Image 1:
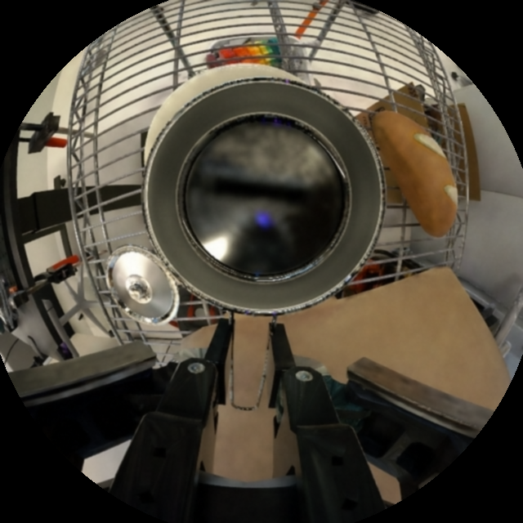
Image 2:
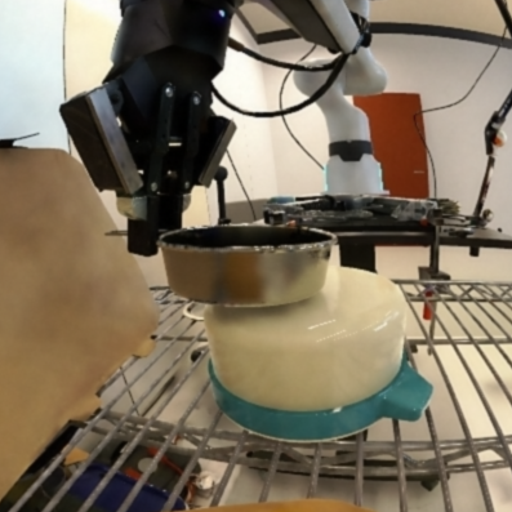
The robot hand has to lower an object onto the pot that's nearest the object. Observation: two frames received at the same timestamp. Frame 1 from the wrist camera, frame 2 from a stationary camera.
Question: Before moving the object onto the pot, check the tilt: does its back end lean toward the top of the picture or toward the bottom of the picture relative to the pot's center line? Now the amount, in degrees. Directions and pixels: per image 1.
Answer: Up, 6 degrees

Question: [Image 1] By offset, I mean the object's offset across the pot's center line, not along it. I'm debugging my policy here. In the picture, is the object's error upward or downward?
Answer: Downward

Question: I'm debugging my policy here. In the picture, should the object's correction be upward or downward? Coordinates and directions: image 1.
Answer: Upward

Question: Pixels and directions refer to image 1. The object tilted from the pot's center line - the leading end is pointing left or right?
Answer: Right
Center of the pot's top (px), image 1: (240, 140)
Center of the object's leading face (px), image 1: (264, 194)
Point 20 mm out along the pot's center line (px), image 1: (238, 128)
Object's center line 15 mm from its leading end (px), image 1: (264, 190)
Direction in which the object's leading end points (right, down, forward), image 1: [-0.01, -0.23, 0.97]
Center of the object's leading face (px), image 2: (246, 281)
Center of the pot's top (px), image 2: (303, 287)
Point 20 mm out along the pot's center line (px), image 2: (301, 253)
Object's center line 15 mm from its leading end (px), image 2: (246, 255)
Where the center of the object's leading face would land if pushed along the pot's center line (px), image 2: (248, 293)
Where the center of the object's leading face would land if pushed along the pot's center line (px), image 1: (263, 195)

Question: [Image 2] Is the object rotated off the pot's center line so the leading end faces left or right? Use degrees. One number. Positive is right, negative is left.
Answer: -7

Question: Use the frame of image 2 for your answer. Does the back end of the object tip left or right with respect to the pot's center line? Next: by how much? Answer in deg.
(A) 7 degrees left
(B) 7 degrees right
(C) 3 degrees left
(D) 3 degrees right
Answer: B
